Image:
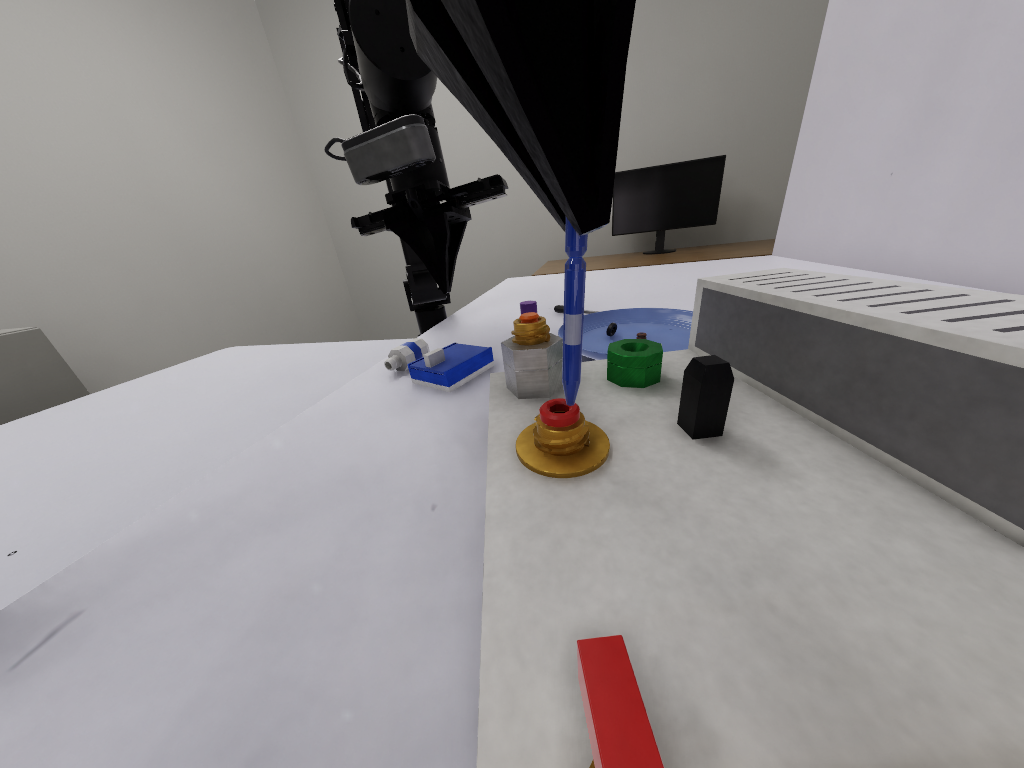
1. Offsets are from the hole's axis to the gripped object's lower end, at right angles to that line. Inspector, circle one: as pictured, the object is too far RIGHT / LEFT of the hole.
Right

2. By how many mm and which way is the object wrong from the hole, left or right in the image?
5.0 mm right

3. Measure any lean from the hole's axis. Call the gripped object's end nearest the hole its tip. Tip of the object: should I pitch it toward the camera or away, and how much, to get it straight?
Away, 2°

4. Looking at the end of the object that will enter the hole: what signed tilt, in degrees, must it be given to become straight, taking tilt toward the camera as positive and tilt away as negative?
-2°

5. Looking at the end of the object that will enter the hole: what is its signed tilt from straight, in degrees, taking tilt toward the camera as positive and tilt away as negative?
2°

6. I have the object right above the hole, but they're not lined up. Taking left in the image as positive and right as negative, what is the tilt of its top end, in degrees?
-4°

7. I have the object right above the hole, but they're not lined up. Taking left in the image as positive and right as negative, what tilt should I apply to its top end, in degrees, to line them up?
4°

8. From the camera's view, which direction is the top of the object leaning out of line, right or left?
Right

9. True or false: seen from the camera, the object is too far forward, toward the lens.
True

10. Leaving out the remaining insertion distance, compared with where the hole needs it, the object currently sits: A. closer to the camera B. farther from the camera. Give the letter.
A
